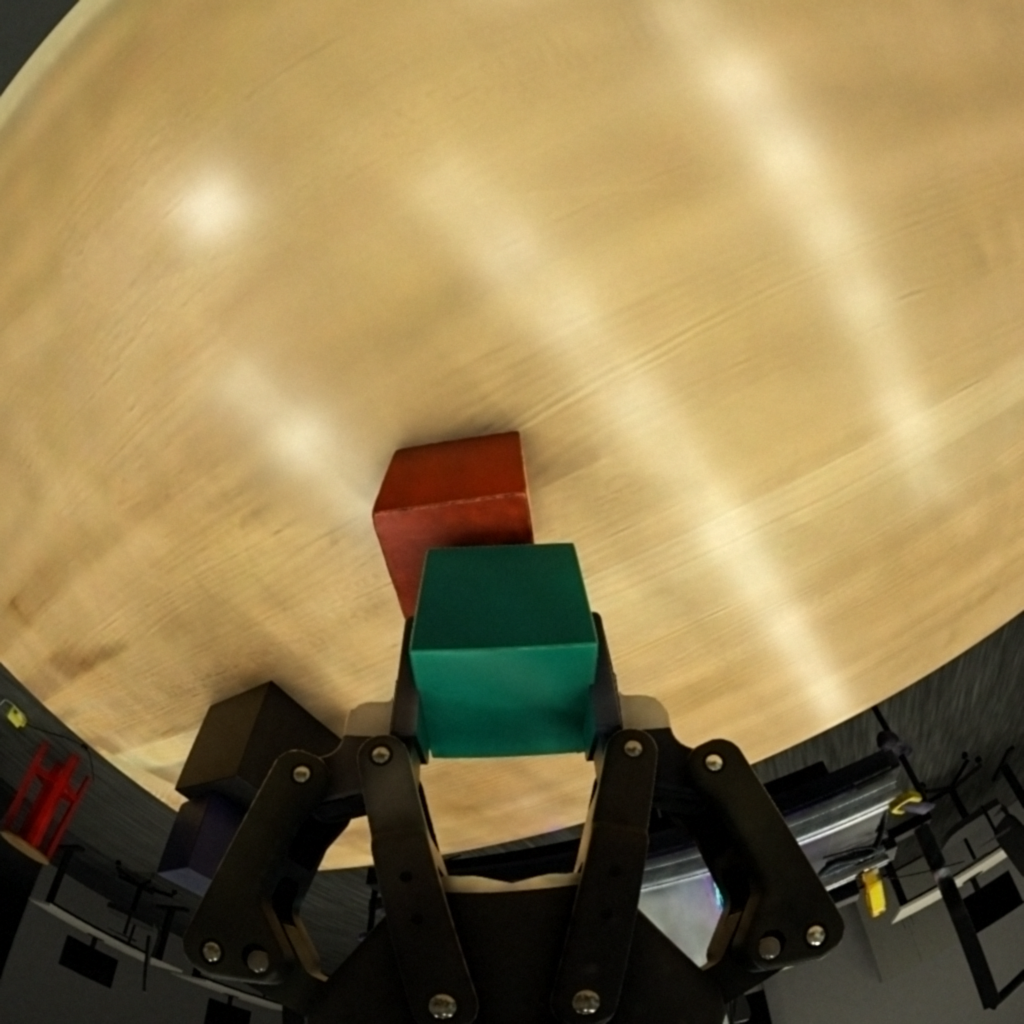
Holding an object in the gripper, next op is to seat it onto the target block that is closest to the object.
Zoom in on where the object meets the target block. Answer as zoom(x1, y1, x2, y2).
zoom(290, 340, 720, 770)
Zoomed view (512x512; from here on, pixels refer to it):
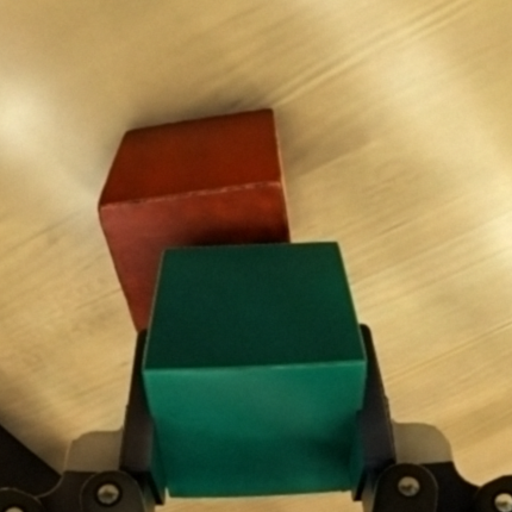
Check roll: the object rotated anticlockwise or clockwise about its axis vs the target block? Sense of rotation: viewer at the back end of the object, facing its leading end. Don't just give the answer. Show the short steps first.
Across its leading end, its midline runs from (171, 316) to (338, 309)
Matched to the target block, that would run from (173, 323) to (338, 302)
So it's rolled about 6° clockwise
=> clockwise
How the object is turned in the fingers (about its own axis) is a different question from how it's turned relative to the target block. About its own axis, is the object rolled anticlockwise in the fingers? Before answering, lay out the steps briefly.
Across its leading end, its midline runs from (171, 316) to (338, 309)
Square in the fingers, that would run from (171, 315) to (338, 311)
So it's rolled about 2° anticlockwise
=> yes
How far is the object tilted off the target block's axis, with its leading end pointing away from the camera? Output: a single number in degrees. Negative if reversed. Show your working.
If it were straight, the object would be seen about 41° from end-on
It's seen about 39° from end-on
Its back end leans 41 - 39 = 2° nearer to the camera, so its leading end points further from the camera
=> 2
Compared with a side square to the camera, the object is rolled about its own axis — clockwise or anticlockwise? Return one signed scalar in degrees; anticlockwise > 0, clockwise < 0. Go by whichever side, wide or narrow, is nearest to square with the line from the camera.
1
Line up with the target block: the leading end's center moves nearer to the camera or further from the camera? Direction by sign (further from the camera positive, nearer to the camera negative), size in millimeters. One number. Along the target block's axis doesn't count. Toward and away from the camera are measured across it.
-5.2
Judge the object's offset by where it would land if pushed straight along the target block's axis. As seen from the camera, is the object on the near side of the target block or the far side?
far
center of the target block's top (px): (203, 271)
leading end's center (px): (254, 313)
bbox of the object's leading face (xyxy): [161, 238, 340, 376]
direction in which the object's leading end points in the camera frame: [-0.03, -0.49, 0.87]
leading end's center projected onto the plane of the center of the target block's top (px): (254, 287)
